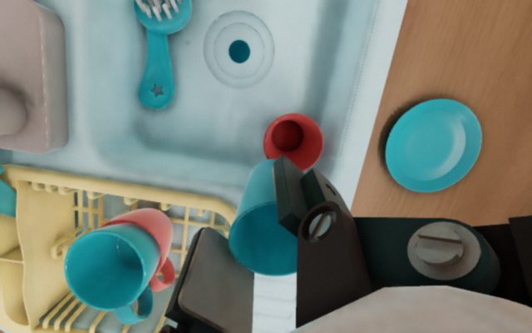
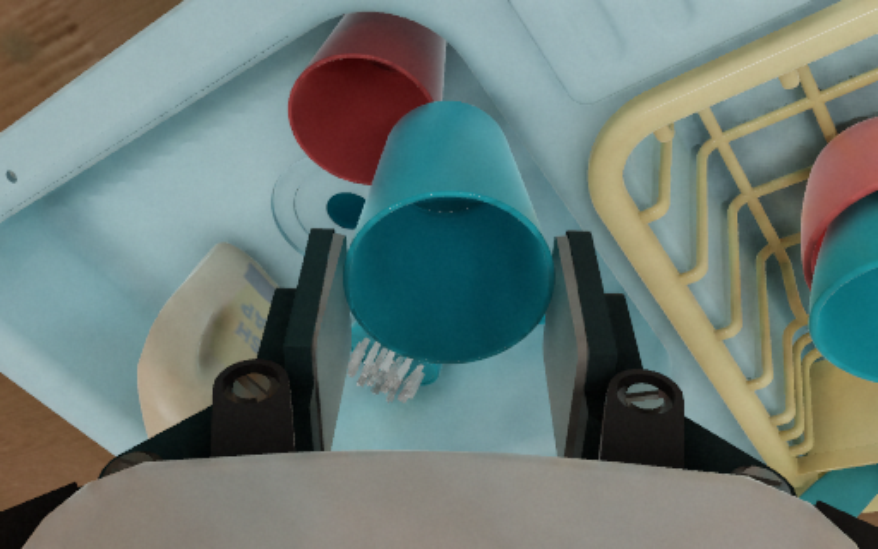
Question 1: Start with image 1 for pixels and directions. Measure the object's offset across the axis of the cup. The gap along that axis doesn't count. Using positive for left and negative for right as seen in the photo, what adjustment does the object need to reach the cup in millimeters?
-14.3 mm
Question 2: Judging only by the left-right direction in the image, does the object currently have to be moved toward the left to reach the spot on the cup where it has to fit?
No
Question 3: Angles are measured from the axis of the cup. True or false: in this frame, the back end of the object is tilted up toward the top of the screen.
False
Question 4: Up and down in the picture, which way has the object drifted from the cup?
Down
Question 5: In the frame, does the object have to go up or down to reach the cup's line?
It has to go up in the frame.
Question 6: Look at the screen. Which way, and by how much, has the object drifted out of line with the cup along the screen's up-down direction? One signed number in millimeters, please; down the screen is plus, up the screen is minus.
+20.8 mm
